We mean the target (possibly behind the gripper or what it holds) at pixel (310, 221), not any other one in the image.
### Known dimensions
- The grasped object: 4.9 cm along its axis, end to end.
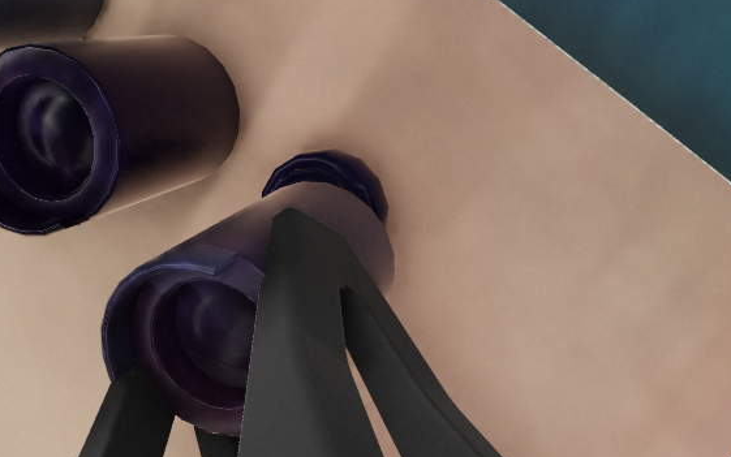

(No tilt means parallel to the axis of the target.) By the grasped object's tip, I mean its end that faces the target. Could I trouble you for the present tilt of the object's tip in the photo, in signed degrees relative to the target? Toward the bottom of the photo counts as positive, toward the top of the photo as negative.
-2°
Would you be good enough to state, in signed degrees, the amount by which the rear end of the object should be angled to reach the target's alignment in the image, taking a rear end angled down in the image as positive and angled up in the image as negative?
-2°
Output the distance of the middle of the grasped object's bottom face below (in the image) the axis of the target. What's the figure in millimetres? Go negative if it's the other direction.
6.3
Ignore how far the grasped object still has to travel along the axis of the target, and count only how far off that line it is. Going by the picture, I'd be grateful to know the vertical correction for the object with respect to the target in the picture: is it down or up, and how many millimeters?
Up, 6.3 mm
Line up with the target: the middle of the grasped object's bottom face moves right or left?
left
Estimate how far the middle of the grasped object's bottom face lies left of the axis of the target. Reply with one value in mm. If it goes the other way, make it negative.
-3.1
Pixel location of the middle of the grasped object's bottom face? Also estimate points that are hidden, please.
(319, 258)
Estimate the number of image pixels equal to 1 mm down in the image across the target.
5.0
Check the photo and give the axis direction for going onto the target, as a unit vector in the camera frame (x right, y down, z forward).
[0.32, -0.29, 0.90]
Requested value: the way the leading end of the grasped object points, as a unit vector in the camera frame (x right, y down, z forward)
[0.31, -0.32, 0.89]
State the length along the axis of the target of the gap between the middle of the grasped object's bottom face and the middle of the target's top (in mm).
3.5 mm
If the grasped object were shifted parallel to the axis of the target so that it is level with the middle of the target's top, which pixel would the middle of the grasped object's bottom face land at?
(326, 254)
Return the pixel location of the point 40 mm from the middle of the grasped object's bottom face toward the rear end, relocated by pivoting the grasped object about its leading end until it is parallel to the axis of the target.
(220, 329)
